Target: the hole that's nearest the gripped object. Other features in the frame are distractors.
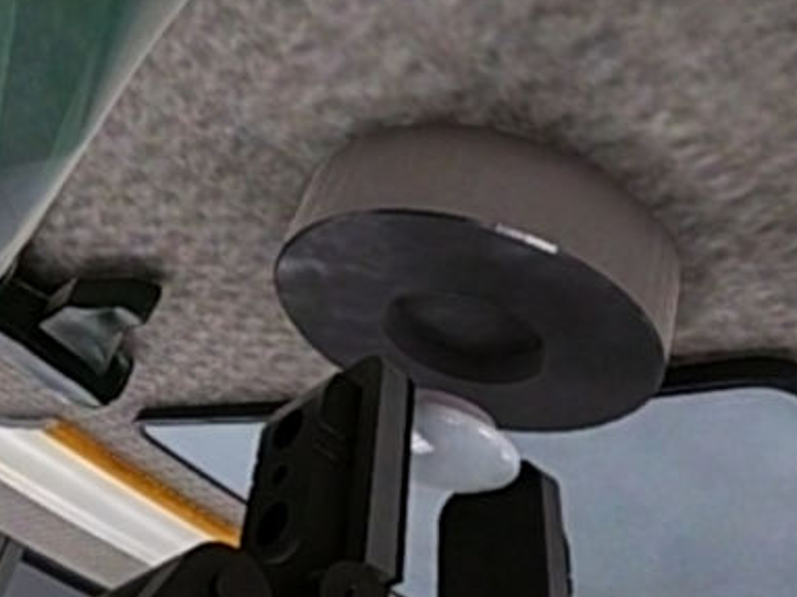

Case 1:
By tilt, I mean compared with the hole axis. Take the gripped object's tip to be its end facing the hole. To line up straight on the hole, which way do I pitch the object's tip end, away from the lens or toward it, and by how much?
Toward the lens, 2°
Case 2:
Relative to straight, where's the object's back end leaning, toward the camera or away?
It's leaning toward the camera.
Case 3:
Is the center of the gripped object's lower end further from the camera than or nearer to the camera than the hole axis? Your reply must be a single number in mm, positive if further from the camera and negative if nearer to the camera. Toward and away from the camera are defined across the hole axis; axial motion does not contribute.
-3.2
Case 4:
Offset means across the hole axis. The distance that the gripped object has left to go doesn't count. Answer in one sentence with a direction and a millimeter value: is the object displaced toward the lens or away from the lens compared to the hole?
It is displaced 3.2 mm toward the lens.
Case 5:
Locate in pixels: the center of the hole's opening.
[463, 341]
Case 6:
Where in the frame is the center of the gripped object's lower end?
[439, 418]
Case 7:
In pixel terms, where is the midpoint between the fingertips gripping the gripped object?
[426, 474]
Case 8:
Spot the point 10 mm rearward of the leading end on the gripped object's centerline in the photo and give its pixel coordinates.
[423, 472]
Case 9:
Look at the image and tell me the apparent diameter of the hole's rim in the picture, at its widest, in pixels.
171
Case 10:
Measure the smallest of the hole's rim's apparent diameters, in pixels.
82
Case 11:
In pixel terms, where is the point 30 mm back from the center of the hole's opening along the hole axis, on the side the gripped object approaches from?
[415, 494]
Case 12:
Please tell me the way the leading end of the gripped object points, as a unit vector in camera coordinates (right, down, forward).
[0.25, -0.75, 0.61]
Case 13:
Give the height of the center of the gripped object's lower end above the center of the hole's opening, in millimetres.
17.1
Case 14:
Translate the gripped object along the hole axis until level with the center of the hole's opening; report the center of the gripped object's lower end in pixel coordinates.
[465, 332]
